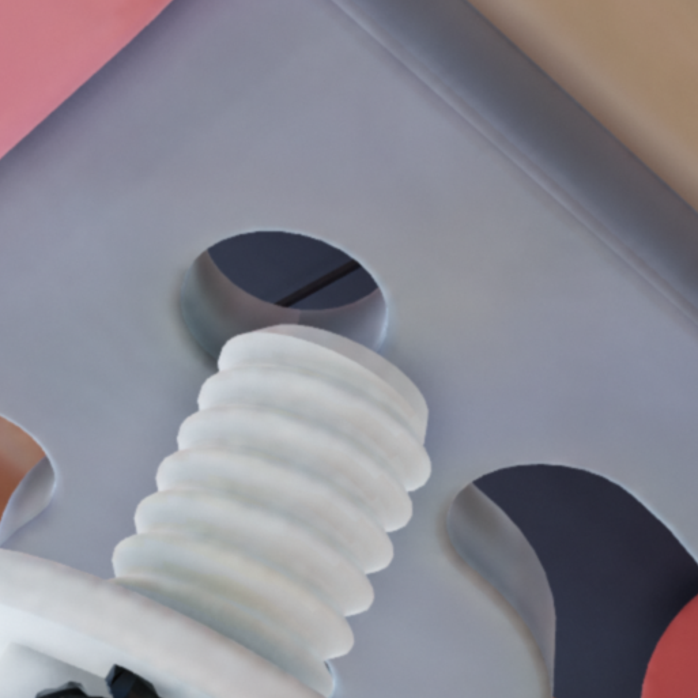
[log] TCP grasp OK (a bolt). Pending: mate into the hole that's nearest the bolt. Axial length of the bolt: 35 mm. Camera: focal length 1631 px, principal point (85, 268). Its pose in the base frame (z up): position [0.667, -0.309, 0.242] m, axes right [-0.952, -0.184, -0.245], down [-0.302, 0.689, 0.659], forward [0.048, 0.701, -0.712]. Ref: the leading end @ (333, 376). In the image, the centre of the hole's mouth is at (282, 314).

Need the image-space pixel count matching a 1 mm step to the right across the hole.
13.5
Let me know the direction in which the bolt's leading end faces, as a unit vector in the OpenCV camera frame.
[0.47, -0.78, 0.42]
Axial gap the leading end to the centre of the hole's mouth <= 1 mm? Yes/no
No
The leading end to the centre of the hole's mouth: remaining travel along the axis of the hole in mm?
14.5 mm
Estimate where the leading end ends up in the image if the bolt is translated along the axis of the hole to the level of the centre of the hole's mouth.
(361, 231)
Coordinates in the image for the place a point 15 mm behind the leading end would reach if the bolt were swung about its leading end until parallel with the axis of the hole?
(297, 560)
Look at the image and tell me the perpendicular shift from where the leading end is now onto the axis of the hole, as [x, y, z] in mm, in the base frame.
[3.0, 10.1, 0.0]
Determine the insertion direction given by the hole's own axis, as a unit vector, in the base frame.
[0.00, 0.00, -1.00]
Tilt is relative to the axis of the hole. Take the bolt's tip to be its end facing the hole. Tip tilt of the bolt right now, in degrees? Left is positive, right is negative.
-13°
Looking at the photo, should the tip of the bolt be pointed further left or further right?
It should be pointed further left.
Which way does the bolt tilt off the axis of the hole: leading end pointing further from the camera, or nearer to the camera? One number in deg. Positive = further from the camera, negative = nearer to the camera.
-18
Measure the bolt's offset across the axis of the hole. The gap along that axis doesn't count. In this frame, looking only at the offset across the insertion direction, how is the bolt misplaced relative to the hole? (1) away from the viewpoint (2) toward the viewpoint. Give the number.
2
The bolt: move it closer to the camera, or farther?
Farther
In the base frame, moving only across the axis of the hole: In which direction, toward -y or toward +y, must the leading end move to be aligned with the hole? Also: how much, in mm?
+y, 10.1 mm
